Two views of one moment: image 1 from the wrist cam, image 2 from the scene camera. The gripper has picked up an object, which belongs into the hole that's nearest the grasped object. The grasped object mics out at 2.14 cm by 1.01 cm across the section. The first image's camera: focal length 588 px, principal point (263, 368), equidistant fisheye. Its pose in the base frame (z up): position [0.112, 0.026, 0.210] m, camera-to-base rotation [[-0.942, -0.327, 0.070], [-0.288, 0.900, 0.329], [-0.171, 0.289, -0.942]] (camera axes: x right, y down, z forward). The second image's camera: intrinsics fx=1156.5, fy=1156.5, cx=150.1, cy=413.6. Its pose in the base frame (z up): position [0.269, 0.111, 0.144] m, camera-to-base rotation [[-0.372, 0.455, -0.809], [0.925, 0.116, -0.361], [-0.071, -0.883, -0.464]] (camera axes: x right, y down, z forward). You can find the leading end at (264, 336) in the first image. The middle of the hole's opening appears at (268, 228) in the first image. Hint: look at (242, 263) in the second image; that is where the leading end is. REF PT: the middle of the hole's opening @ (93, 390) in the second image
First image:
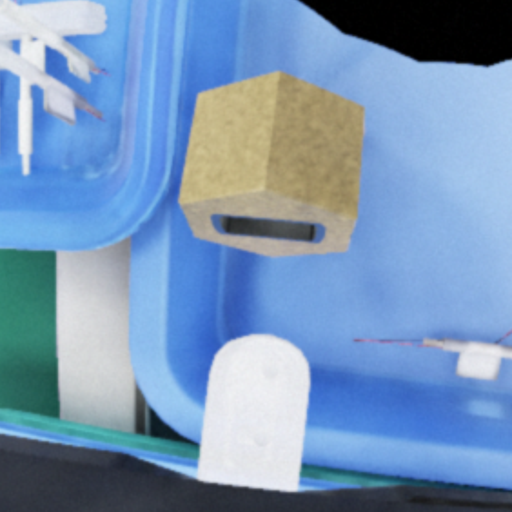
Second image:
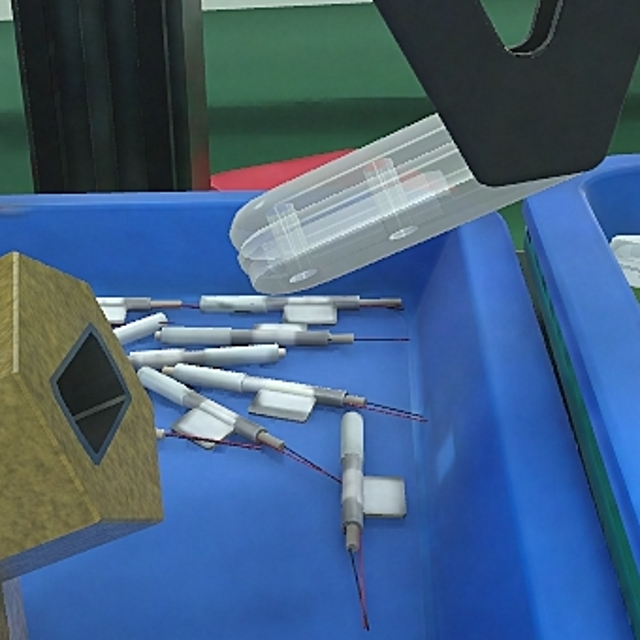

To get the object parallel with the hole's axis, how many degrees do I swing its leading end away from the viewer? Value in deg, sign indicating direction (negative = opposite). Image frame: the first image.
0
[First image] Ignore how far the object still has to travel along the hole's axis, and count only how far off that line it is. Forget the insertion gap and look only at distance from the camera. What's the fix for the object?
Move it away from the camera.
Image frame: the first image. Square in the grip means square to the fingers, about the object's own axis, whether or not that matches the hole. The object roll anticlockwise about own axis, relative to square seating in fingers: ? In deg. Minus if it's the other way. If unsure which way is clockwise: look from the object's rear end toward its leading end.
-23
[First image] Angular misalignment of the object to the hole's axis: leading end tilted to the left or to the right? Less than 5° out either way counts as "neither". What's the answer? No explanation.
neither
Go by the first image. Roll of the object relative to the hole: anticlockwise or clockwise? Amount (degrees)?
Clockwise, 27°
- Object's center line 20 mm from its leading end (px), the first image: (253, 426)
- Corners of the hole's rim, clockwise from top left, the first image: (218, 215), (317, 224), (315, 241), (223, 233)
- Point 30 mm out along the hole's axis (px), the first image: (254, 349)
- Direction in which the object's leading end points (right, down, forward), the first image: [0.11, -0.99, 0.10]
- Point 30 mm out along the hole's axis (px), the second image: (277, 311)
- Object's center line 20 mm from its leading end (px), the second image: (376, 205)
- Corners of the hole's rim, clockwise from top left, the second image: (92, 329), (128, 395), (95, 458), (54, 384)
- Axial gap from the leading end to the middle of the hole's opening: 28.0 mm
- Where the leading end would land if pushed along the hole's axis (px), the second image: (73, 339)
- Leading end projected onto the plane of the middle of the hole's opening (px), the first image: (278, 218)
